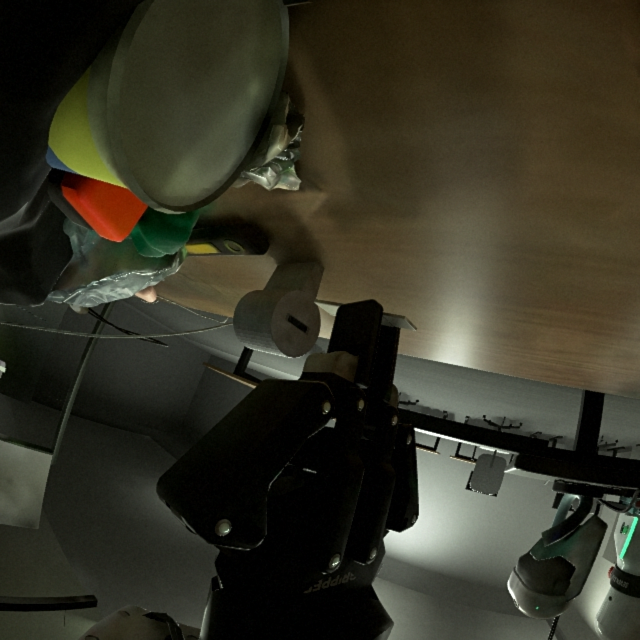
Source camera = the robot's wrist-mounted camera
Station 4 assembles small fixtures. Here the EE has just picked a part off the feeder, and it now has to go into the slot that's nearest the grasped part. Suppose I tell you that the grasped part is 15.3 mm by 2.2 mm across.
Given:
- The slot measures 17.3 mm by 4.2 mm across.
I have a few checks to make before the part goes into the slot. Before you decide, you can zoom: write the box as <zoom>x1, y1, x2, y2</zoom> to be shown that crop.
<zoom>210, 220, 420, 430</zoom>
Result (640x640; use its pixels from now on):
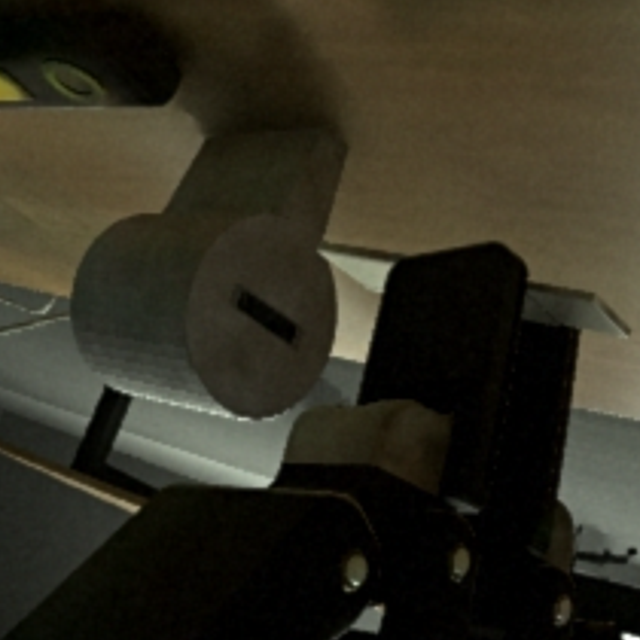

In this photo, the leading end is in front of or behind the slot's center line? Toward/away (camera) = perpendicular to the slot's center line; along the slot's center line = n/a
In front

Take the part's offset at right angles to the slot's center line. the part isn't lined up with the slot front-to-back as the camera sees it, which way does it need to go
back, away from the camera

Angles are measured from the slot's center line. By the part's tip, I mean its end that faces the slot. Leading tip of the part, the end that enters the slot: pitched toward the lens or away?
Away

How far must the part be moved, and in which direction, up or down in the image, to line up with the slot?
10.8 mm down

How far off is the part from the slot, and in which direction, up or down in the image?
10.8 mm up
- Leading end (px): (344, 265)
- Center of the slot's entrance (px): (267, 317)
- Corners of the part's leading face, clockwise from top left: (318, 238), (373, 279), (368, 290), (313, 250)
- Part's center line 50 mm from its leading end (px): (580, 310)
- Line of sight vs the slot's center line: 44 deg
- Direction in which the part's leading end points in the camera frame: [-0.65, -0.16, 0.75]
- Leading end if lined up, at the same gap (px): (363, 327)
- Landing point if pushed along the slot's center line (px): (247, 260)
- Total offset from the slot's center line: 12.5 mm
